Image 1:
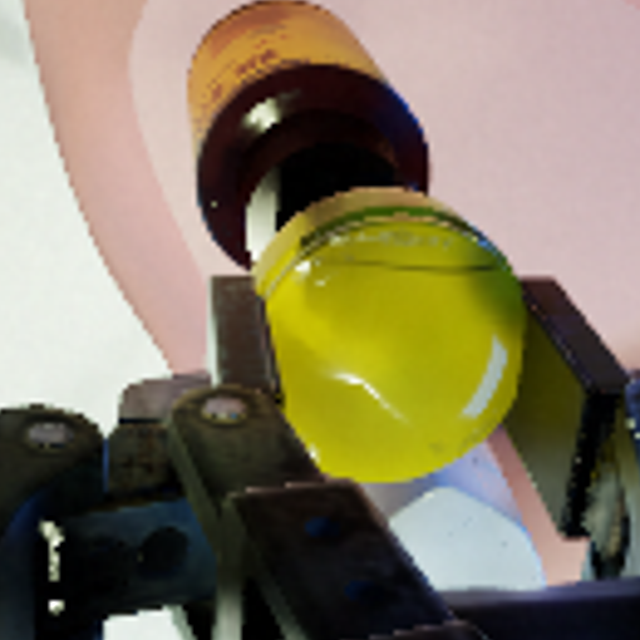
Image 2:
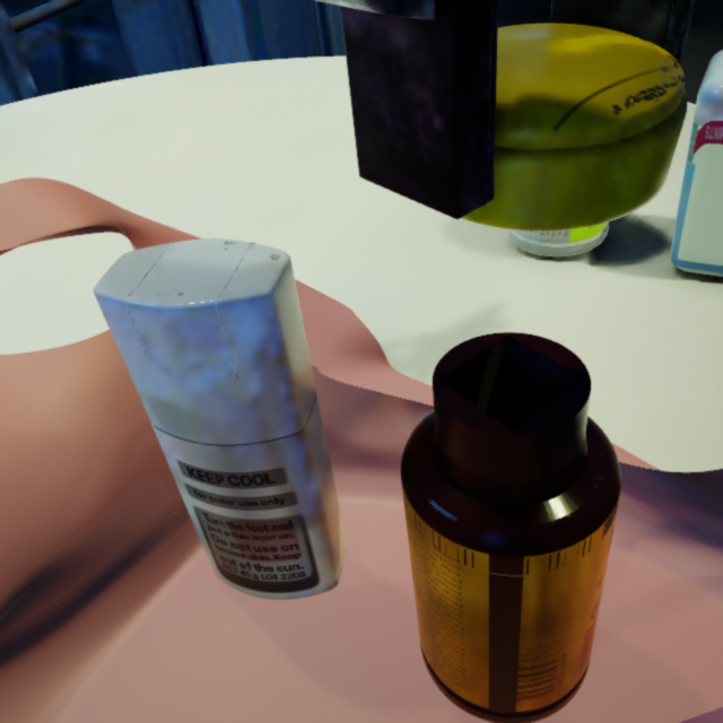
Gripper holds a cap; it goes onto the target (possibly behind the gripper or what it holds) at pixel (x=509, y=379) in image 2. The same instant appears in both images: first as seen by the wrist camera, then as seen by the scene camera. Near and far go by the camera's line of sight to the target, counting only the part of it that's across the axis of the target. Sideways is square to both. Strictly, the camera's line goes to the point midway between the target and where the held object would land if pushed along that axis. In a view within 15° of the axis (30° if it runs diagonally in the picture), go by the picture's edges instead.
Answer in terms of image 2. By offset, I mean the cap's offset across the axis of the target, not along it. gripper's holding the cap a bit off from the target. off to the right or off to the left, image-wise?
to the right

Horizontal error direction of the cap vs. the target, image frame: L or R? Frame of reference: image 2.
R

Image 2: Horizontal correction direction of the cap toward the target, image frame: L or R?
L

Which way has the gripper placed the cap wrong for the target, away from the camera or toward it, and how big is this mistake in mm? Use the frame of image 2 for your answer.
Toward the camera, 1.8 mm.

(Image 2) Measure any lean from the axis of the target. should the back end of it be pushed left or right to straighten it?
left

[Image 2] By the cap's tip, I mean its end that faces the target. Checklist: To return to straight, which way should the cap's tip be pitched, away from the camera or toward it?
The tip should be pitched 3° toward the camera.

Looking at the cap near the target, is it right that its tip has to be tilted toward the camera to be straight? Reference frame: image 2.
Yes
